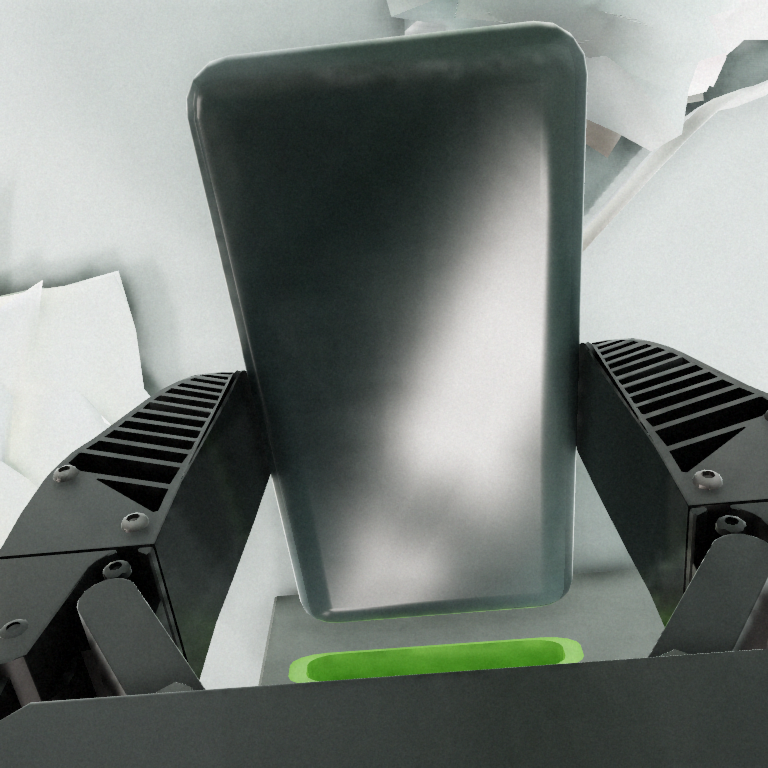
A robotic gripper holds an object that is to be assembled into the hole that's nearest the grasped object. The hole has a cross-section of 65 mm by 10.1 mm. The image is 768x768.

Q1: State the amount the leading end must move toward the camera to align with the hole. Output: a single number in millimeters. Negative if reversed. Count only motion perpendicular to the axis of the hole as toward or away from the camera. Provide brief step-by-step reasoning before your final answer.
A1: Leading end at (437, 608), hole at (434, 660)
Gap along the axis ≈ 18.0 mm
Pushed straight in, it lands at (441, 667)
Its miss has a component of 7.0 px toward the camera
Scale that way ≈ 2.79 px/mm
Offset = 7.0 / 2.79 = 2.5 mm
Answer: -2.5
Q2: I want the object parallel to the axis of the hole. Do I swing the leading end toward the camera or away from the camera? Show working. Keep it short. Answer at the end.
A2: Leading end at (437, 608)
50 mm back along its center line: (420, 445)
If it were straight, that would be at (422, 421)
The difference has a component of 20.1 px toward the camera
At about 2.1 px/mm, that's 20.1 / 2.1 = 9.6 mm
Its rear end leans asin(9.6 / 50) = 11° that way, so its leading end points away from the camera
Answer: toward
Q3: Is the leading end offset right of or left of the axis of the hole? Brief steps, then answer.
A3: Leading end at (437, 608), hole at (434, 660)
Gap along the axis ≈ 18.0 mm
Pushed straight in, it lands at (441, 667)
Its miss has a component of 6.3 px right
Scale that way ≈ 3.99 px/mm
Offset = 6.3 / 3.99 = 1.6 mm
Answer: right
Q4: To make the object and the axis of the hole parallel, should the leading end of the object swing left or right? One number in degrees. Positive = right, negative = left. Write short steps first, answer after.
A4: Leading end at (437, 608)
50 mm back along its center line: (420, 445)
If it were straight, that would be at (422, 421)
The difference has a component of 4.0 px left
At about 4.7 px/mm, that's 4.0 / 4.7 = 0.9 mm
Its rear end leans asin(0.9 / 50) = 1° that way, so its leading end points right
Answer: -1
